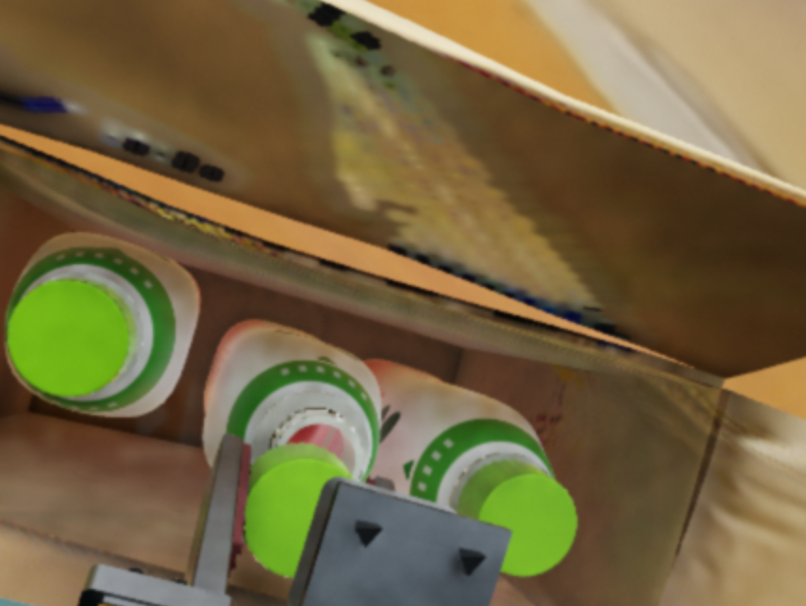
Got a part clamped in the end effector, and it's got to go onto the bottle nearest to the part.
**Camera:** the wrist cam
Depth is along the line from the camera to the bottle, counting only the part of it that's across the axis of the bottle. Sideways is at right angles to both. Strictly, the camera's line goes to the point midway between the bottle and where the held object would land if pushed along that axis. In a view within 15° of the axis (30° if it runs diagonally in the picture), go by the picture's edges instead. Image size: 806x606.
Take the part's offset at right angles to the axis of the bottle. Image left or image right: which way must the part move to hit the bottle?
Image right
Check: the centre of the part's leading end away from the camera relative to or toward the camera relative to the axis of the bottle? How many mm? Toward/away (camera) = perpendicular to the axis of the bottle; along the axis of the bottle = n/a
4 mm away
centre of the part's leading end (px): (297, 501)
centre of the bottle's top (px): (318, 460)
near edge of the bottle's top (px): (298, 421)
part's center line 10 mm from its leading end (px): (301, 512)
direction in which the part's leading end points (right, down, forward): [-0.14, -0.10, 0.99]
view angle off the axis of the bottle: 15°
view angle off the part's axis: 16°
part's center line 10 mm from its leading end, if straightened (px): (301, 512)
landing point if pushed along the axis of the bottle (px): (293, 491)
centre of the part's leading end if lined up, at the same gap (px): (324, 468)
